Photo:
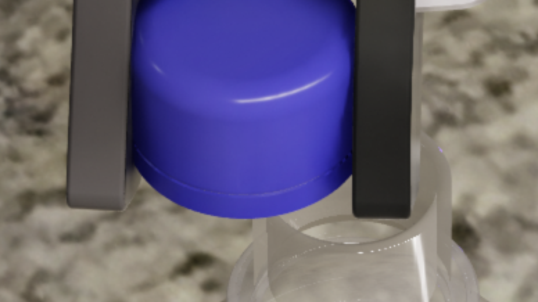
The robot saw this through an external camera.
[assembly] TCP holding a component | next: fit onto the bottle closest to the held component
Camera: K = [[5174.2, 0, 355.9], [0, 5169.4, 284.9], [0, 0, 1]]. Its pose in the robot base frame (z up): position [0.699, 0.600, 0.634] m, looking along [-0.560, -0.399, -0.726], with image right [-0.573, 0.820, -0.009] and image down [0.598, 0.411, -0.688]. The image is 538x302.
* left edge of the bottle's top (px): (249, 183)
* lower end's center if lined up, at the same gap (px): (350, 126)
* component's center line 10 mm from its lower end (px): (245, 76)
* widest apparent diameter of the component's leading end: 240 px
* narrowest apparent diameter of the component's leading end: 169 px

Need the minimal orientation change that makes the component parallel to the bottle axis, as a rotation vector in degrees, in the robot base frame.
[0, 0, 0]
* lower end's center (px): (248, 134)
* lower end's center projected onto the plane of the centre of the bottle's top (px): (249, 189)

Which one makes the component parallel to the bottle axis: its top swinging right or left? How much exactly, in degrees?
0°

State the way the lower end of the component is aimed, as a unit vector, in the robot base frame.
[0.00, 0.00, -1.00]

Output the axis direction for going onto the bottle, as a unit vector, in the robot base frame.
[0.00, 0.00, -1.00]
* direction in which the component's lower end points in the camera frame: [0.01, 0.69, 0.73]

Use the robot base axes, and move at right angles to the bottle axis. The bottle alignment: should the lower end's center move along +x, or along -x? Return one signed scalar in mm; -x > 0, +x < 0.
+8.4
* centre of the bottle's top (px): (351, 181)

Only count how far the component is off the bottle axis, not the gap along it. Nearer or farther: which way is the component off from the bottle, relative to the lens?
Nearer

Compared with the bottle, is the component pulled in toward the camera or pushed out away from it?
Pulled in

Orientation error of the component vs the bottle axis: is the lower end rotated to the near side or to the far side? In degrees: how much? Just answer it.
0°
